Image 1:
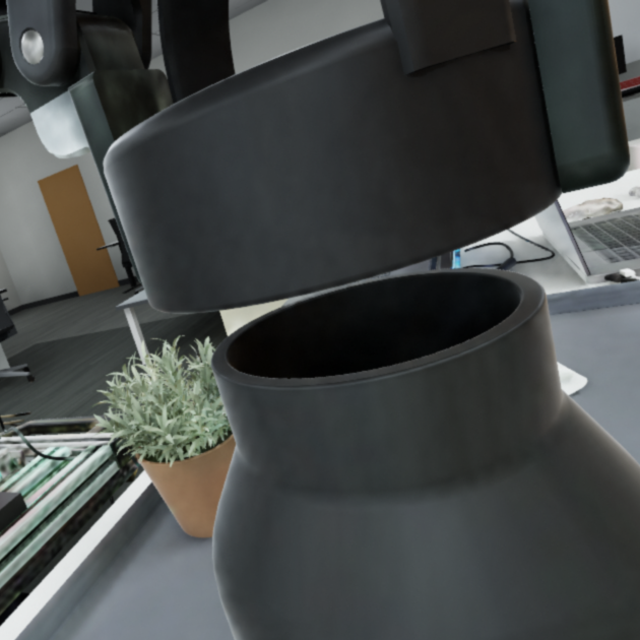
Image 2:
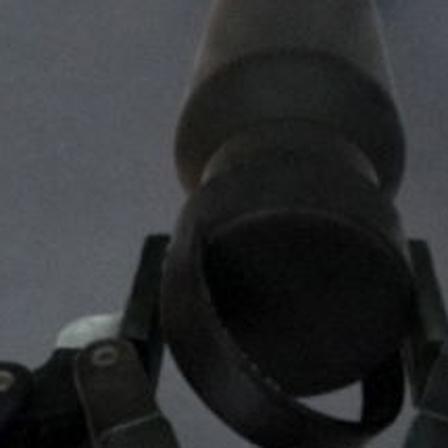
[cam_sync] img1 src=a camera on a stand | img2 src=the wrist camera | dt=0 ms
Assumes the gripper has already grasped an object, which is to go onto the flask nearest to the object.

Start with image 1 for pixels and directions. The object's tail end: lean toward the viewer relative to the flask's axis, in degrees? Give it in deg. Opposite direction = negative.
0

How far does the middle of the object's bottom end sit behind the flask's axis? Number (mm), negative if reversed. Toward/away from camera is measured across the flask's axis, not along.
-3

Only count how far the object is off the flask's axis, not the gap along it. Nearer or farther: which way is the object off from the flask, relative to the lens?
Nearer

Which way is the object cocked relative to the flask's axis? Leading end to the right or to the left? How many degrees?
Right, 1°
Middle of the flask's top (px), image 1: (359, 317)
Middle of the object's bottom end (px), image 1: (332, 246)
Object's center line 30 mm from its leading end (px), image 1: (279, 48)
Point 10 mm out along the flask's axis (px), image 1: (345, 260)
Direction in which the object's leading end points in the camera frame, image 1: [0.31, 0.93, 0.21]
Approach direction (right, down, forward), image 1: [0.30, 0.93, 0.22]
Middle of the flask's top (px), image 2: (289, 231)
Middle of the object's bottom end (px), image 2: (289, 251)
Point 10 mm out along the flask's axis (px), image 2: (288, 254)
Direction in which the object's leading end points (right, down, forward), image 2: [-0.06, -0.54, 0.84]
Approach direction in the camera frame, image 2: [-0.05, -0.54, 0.84]
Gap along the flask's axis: 13 mm
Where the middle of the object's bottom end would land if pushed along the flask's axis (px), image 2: (290, 221)
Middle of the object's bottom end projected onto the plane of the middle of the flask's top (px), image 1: (352, 325)

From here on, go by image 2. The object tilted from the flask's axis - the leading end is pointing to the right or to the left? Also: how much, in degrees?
Left, 1°

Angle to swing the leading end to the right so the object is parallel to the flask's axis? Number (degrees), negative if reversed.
1
